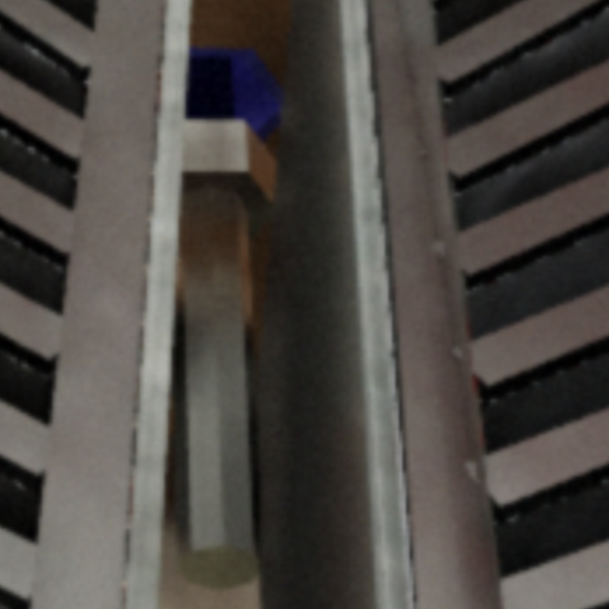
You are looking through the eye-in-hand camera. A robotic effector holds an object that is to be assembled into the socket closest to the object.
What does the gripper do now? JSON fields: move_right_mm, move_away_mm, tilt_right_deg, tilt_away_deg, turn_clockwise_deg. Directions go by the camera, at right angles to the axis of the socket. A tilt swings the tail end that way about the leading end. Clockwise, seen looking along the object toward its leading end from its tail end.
{"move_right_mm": -0.2, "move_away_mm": 0.0, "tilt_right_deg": 0, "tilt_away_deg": -1, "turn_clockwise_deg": 0}
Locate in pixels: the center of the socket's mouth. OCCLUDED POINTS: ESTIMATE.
[198, 106]
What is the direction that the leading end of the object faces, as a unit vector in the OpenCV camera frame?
[0.00, -0.77, 0.64]
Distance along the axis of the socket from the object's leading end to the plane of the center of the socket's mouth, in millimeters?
2.7 mm
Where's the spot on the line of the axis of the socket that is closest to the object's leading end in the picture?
[200, 160]
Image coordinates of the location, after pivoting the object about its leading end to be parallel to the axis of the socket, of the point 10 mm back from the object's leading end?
[214, 383]
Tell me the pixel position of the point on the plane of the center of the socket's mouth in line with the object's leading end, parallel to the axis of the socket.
[203, 105]
